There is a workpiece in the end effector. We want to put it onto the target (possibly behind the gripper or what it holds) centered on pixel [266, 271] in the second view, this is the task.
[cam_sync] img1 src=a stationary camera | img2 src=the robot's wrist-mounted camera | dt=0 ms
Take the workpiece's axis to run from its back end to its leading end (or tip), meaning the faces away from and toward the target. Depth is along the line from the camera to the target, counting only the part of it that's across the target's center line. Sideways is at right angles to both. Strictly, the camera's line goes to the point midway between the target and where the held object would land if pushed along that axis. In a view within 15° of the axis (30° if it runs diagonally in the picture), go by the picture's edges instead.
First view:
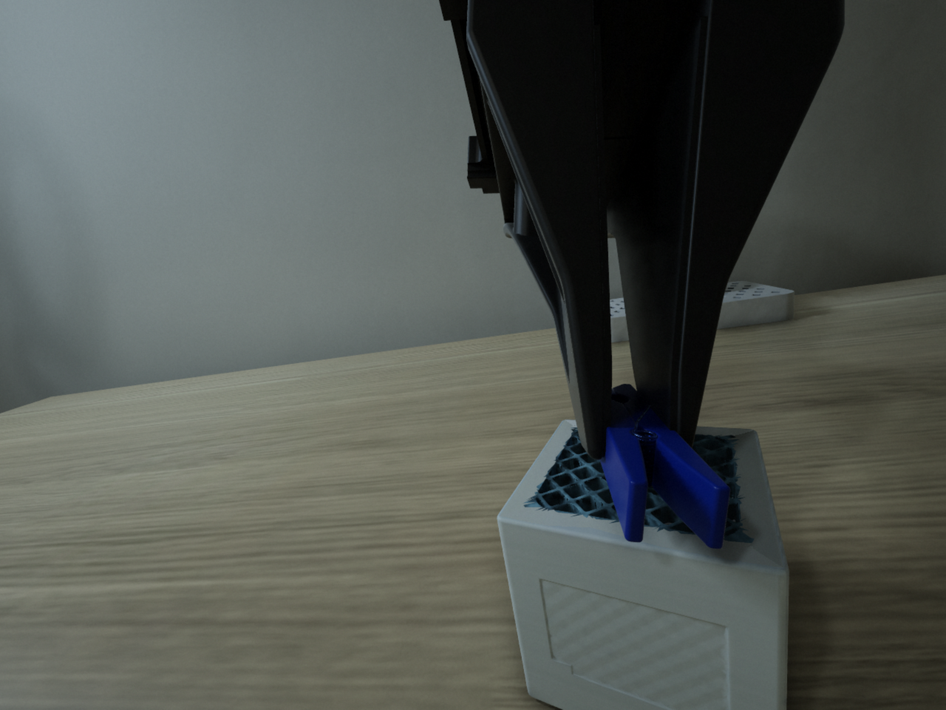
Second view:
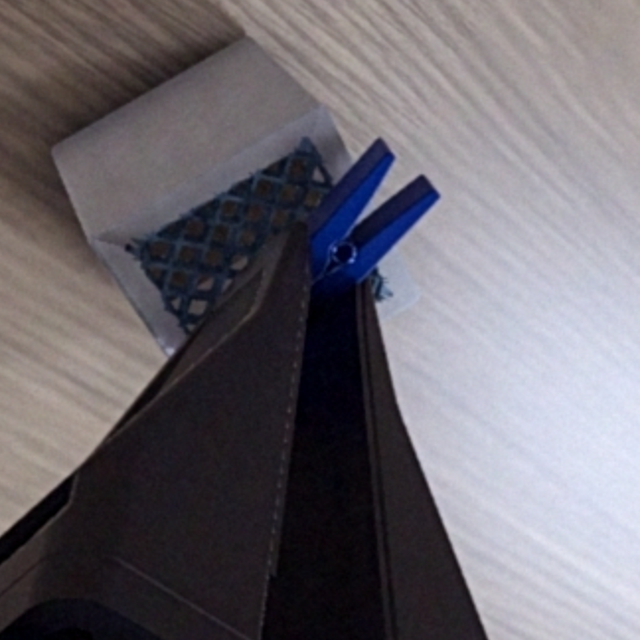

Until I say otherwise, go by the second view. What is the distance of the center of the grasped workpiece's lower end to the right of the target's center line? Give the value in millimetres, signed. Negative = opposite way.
4.8
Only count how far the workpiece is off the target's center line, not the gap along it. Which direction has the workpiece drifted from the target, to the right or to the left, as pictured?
It has drifted to the right.
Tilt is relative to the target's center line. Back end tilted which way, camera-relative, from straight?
Toward the camera.
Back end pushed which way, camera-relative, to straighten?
Away from the camera.
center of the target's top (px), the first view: (637, 469)
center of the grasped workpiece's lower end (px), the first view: (628, 462)
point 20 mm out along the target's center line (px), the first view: (628, 363)
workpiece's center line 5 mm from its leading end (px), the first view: (630, 434)
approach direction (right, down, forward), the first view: [0.17, 0.96, 0.24]
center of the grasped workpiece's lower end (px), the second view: (304, 268)
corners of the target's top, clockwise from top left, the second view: (83, 239), (323, 98), (424, 298), (214, 430)
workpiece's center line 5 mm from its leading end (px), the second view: (309, 281)
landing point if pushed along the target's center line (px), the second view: (295, 257)
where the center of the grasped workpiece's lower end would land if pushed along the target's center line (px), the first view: (629, 484)
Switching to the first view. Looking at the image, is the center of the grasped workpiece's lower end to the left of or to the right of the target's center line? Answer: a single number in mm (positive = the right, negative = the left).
-1.4
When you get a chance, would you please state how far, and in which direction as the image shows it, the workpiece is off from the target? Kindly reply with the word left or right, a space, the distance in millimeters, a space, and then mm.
left 1.4 mm
